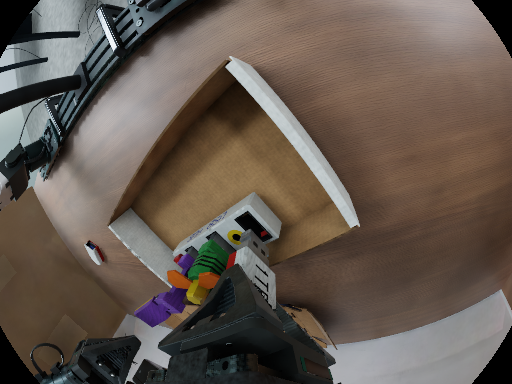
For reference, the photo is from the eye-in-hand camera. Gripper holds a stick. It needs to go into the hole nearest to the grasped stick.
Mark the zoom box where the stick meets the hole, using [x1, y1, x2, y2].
[200, 190, 300, 290]
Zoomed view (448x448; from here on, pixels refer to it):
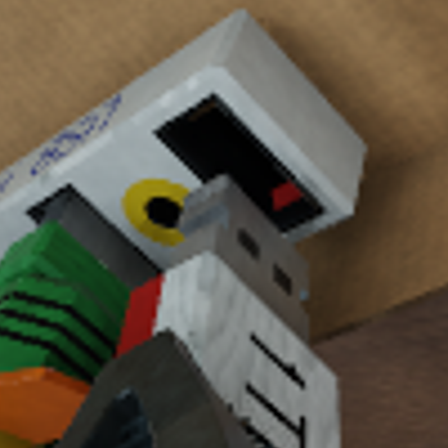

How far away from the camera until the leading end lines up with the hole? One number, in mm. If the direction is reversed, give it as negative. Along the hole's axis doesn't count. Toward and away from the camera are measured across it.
-7.5

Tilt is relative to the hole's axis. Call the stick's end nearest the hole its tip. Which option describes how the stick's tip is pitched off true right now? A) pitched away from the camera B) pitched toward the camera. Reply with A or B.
A

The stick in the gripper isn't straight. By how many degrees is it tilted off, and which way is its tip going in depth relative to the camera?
8.3°, tip away from the camera

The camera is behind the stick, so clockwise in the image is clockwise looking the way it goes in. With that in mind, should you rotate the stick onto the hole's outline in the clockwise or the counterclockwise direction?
Rotate it in the counterclockwise direction.

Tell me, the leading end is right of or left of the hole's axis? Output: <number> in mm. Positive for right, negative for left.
6.1

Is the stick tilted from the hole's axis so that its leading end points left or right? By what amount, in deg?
left, 7.9°

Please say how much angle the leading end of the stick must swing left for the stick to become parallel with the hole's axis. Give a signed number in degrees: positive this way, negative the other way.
-7.9

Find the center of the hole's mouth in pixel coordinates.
(240, 172)

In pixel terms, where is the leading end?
(247, 227)

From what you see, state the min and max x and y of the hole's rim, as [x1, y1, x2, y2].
[162, 101, 317, 236]

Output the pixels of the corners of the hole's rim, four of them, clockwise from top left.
(162, 133), (214, 101), (317, 209), (264, 236)

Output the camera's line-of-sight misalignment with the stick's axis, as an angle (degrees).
37.5°

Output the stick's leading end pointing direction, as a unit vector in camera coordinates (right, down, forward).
[0.05, -0.40, 0.92]

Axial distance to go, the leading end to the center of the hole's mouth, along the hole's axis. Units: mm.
9.9 mm

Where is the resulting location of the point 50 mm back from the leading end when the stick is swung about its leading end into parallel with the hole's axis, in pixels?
(192, 387)

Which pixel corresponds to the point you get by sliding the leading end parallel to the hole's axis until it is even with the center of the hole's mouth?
(256, 201)
